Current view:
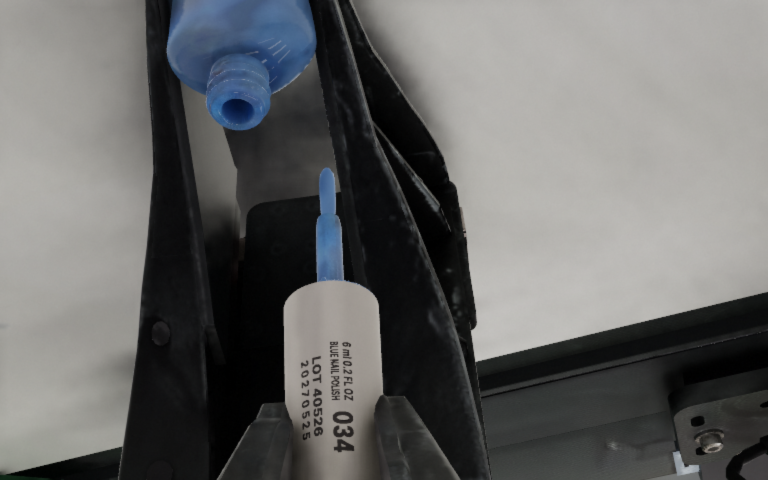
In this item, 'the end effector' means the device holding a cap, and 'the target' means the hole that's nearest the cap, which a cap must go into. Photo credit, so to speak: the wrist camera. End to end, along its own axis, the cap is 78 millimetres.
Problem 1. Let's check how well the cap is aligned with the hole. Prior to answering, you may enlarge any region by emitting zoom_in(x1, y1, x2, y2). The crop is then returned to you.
zoom_in(160, 0, 460, 300)
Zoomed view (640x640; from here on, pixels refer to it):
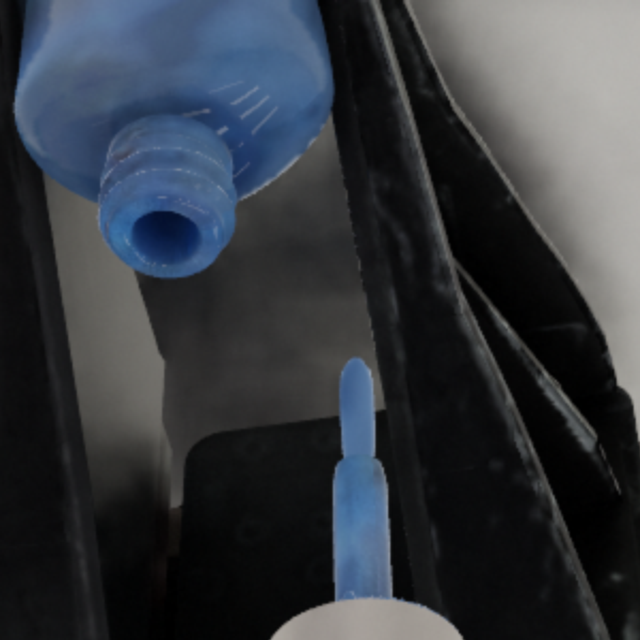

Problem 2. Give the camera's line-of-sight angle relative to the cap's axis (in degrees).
45°

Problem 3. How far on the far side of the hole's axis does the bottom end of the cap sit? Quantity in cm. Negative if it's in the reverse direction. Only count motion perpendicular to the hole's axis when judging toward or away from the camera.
0.77

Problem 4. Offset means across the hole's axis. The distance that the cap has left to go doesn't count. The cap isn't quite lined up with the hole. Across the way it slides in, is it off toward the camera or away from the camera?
away

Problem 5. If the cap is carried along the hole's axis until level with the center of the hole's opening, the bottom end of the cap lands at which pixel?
(352, 300)

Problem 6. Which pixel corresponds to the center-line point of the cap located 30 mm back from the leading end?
(364, 616)

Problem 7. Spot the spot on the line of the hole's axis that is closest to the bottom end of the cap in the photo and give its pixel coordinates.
(162, 301)

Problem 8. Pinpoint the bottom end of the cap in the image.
(355, 362)

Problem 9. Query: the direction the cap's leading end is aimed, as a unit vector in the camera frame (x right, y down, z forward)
[-0.07, -0.76, 0.64]

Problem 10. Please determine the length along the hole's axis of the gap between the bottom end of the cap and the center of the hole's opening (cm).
0.84 cm

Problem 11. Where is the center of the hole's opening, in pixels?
(165, 237)

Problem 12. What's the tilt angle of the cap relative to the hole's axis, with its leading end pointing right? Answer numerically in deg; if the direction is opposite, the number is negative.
1

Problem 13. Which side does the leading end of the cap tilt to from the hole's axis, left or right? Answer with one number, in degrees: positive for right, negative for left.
1

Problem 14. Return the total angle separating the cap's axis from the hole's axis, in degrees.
1°
